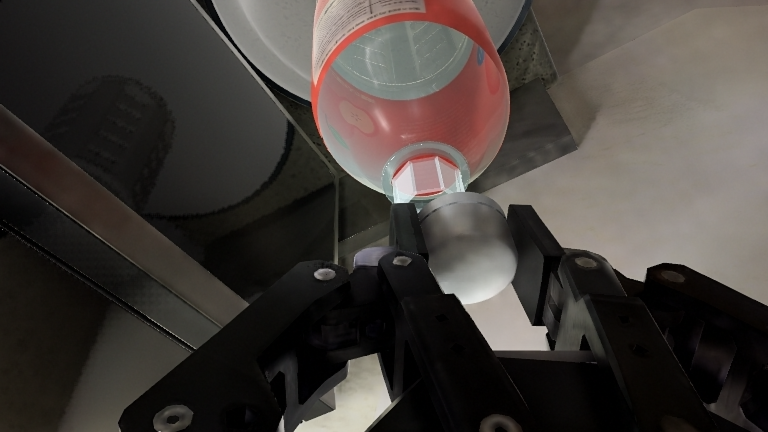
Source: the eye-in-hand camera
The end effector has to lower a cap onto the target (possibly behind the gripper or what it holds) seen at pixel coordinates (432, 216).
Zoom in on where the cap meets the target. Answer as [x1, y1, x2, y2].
[350, 90, 580, 320]
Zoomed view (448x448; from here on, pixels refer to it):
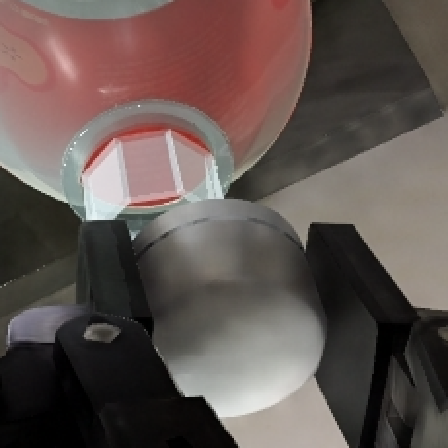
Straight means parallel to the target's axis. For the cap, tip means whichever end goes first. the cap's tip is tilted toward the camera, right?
no
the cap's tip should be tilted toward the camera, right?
yes
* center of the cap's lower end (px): (211, 271)
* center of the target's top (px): (160, 246)
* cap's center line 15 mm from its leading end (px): (226, 332)
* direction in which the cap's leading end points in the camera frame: [-0.04, -0.62, 0.78]
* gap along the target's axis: 0.0070 m
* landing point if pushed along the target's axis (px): (205, 243)
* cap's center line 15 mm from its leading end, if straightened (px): (226, 336)
